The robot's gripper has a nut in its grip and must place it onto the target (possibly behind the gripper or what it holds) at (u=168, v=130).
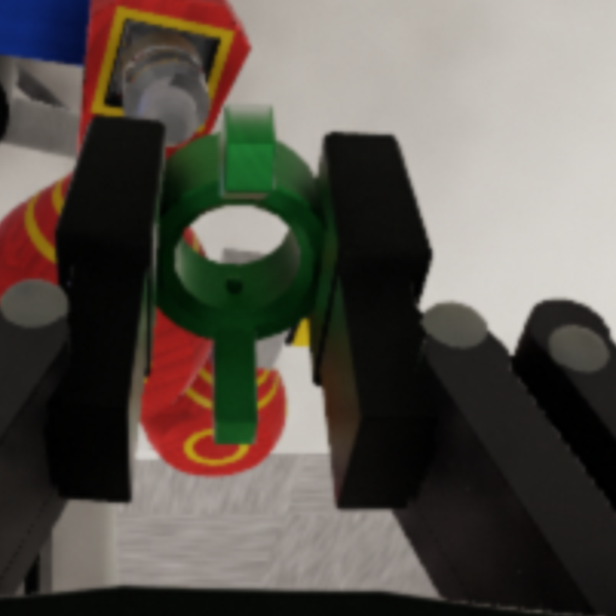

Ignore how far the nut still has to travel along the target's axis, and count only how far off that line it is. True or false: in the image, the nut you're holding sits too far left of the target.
False

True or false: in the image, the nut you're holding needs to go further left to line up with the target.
True

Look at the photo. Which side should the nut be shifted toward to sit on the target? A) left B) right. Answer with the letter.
A

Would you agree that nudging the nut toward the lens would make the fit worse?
Yes

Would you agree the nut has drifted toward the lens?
Yes

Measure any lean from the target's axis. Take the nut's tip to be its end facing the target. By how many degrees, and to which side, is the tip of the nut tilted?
3° to the right

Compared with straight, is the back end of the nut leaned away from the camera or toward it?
Toward the camera

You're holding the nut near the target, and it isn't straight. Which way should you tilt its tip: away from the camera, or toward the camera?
toward
